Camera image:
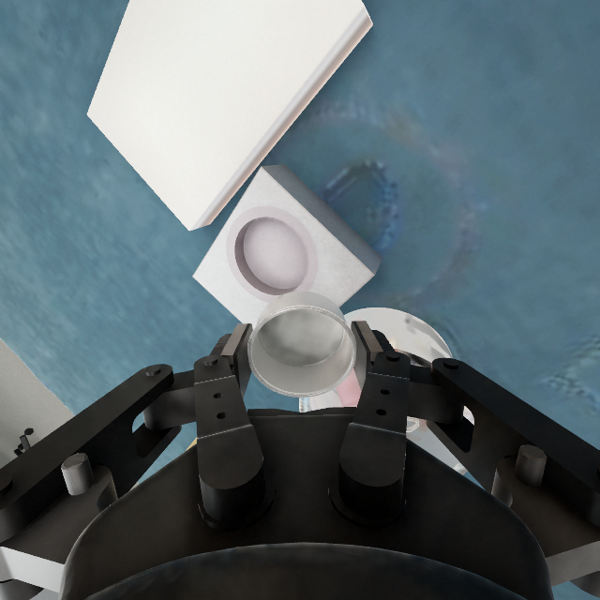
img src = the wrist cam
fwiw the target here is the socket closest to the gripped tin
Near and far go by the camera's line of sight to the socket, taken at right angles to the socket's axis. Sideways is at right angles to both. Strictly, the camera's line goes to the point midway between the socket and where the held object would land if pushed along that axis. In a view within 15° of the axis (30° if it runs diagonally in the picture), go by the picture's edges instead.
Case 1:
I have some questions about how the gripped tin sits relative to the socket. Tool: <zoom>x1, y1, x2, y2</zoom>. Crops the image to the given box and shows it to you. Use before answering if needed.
<zoom>210, 90, 520, 400</zoom>
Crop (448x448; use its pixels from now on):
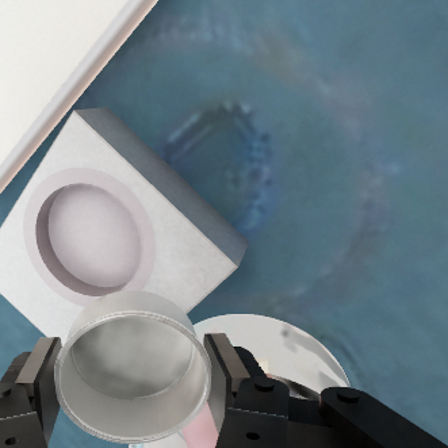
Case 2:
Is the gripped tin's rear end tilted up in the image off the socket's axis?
no
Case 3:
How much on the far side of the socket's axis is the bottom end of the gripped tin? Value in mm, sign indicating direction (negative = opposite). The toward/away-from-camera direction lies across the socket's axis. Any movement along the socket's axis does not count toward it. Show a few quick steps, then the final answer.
Leading end at [132, 348], socket at [86, 242]
Gap along the axis ≈ 34.5 mm
Pushed straight in, it lands at [160, 308]
Its miss has a component of 7.8 px towards the camera
Scale that way ≈ 2.02 px/mm
Offset = 7.8 / 2.02 = 3.9 mm
=> -3.9
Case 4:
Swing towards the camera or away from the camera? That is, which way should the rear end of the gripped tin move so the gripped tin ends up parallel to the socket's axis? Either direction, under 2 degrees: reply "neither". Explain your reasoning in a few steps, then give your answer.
Leading end at [132, 348]
20 mm back along its center line: [132, 380]
If it were straight, that would be at [110, 378]
The difference has a component of 11.8 px towards the camera
At about 2.42 px/mm, that's 11.8 / 2.42 = 4.9 mm
Its rear end leans asin(4.9 / 20) = 14° that way, so its leading end points away from the camera
=> away
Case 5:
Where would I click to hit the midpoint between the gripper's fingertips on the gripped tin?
[132, 365]
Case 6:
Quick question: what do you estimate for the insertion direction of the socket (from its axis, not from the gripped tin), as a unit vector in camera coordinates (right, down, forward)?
[0.35, -0.40, 0.84]
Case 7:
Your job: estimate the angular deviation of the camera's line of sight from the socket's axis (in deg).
32 degrees
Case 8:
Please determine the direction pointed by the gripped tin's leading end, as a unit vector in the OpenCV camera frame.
[-0.01, -0.43, 0.90]
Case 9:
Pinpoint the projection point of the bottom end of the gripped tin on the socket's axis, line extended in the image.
[44, 270]
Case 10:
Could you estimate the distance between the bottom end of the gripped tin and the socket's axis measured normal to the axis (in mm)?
42.2 mm
